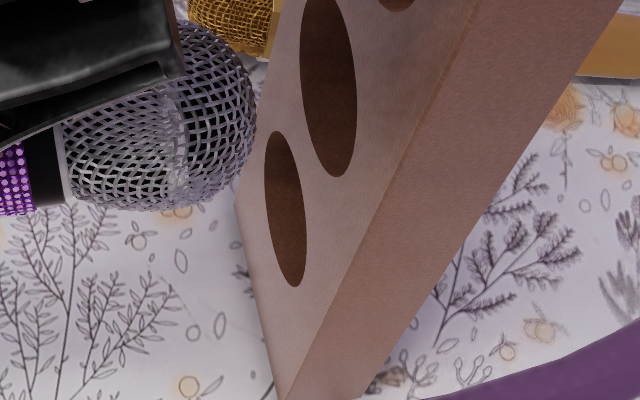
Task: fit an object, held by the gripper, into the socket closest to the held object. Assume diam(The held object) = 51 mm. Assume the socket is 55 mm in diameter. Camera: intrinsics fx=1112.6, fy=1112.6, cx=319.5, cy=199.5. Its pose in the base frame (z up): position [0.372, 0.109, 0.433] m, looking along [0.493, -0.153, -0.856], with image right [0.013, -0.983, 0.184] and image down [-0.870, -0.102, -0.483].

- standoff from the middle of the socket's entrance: 25.8 mm
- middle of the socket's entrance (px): [326, 83]
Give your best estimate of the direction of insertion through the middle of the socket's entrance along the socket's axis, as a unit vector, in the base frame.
[0.25, -0.97, 0.00]
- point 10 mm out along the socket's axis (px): [292, 86]
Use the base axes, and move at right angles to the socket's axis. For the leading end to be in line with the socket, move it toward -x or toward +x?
+x
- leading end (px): [254, 102]
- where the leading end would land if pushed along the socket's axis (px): [345, 93]
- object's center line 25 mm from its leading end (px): [161, 114]
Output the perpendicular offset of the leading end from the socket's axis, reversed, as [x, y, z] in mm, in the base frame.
[12.1, 3.1, -13.2]
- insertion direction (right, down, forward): [0.95, -0.12, 0.27]
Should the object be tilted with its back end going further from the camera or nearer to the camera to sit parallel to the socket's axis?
nearer
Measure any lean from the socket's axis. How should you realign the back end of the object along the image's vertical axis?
Tilt it up
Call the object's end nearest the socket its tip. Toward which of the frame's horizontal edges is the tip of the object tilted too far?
Toward the top edge
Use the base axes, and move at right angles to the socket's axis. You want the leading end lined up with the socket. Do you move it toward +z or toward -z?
-z
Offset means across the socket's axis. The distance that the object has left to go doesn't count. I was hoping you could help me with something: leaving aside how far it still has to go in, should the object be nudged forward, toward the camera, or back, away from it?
back
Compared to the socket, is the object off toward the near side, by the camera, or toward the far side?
Toward the near side, 17.9 mm.
